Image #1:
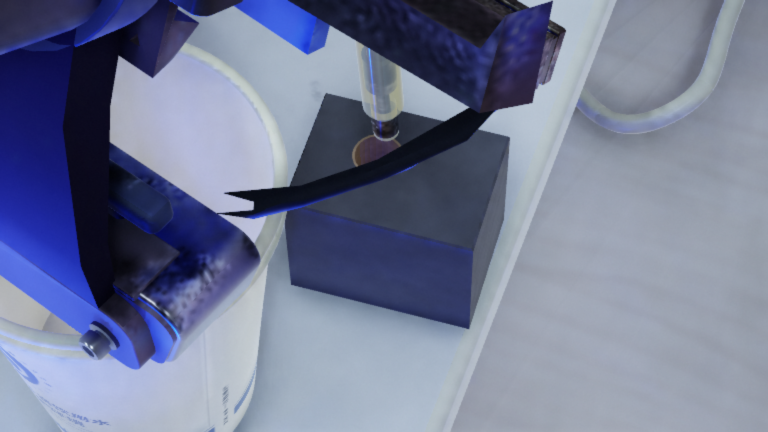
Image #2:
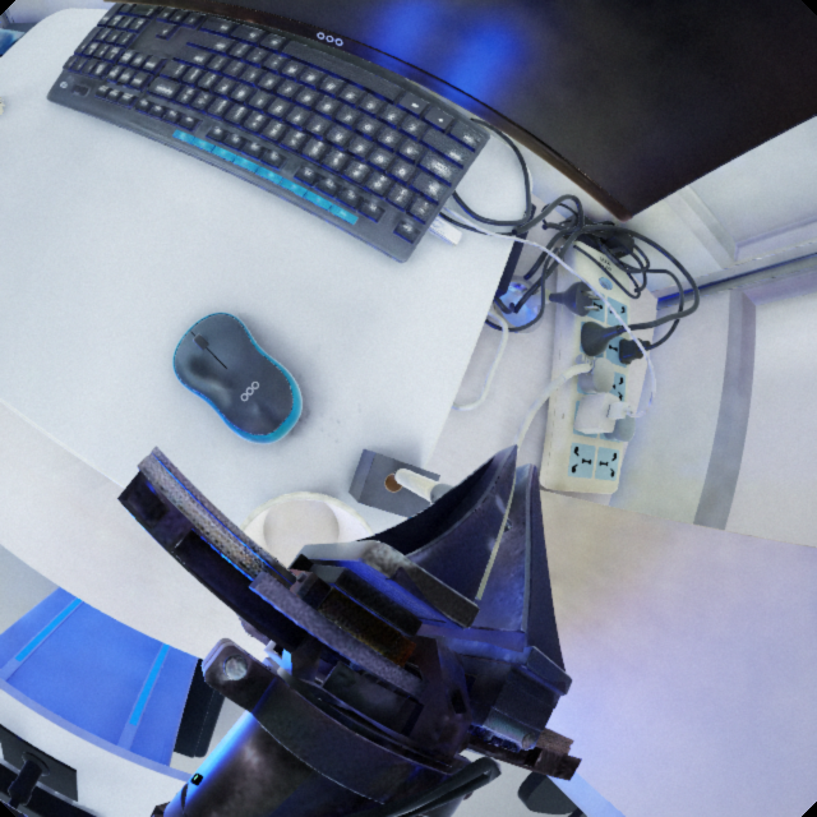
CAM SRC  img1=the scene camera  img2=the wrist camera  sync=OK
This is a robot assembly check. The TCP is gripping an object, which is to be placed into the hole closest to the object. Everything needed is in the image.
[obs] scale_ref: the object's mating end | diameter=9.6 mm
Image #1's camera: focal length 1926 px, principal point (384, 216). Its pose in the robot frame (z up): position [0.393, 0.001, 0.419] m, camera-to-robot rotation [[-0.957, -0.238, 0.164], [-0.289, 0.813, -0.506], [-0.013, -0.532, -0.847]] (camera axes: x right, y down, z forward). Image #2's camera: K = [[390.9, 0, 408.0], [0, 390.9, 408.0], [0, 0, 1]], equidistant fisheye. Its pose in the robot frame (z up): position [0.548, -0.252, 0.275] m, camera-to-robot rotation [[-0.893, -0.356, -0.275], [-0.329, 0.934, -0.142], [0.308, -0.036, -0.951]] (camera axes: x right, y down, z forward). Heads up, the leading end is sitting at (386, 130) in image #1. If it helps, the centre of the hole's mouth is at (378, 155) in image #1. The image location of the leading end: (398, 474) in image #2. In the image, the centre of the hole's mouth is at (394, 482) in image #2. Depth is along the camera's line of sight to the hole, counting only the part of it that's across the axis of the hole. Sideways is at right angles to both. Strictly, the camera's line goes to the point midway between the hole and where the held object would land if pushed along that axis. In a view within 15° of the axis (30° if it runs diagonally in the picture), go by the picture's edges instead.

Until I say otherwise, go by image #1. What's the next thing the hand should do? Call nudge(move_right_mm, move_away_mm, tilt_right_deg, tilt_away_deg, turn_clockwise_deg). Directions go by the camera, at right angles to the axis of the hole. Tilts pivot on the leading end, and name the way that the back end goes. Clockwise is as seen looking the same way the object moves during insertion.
nudge(-2.1, -5.6, 3, 0, 0)
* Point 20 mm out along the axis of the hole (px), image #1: (376, 106)
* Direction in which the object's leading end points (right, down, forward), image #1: [0.06, 0.53, 0.84]
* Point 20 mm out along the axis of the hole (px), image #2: (403, 487)
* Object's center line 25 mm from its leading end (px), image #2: (409, 479)
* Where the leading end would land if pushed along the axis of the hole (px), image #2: (397, 473)
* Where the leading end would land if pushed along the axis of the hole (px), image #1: (386, 135)

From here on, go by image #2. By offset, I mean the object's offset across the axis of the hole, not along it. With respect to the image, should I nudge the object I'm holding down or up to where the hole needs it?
down

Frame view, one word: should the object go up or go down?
down
